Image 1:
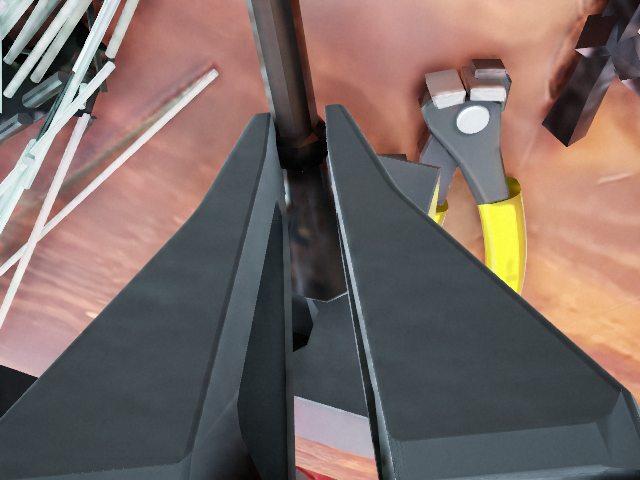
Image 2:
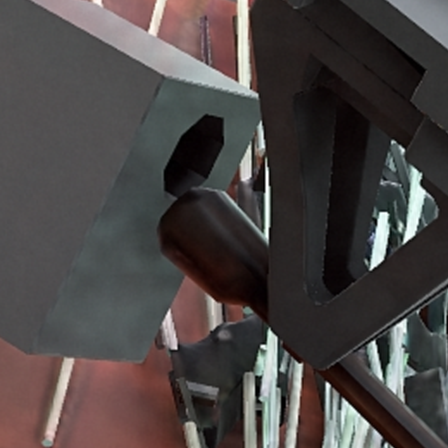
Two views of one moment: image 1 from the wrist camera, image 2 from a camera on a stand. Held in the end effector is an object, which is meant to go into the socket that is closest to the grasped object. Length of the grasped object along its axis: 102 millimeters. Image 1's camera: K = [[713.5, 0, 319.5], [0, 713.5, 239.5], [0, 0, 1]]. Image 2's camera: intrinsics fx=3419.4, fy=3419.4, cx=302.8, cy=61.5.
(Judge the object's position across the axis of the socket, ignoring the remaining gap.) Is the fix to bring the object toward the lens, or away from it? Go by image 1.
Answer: Toward the lens, 1.6 mm.
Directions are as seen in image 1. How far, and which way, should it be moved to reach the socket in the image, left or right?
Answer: 13.6 mm left
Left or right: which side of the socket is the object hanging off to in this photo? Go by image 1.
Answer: right
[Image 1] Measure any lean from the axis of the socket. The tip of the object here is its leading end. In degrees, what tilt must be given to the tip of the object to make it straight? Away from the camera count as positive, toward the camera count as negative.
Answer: +18°
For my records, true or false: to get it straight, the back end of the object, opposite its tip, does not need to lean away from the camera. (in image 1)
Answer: True
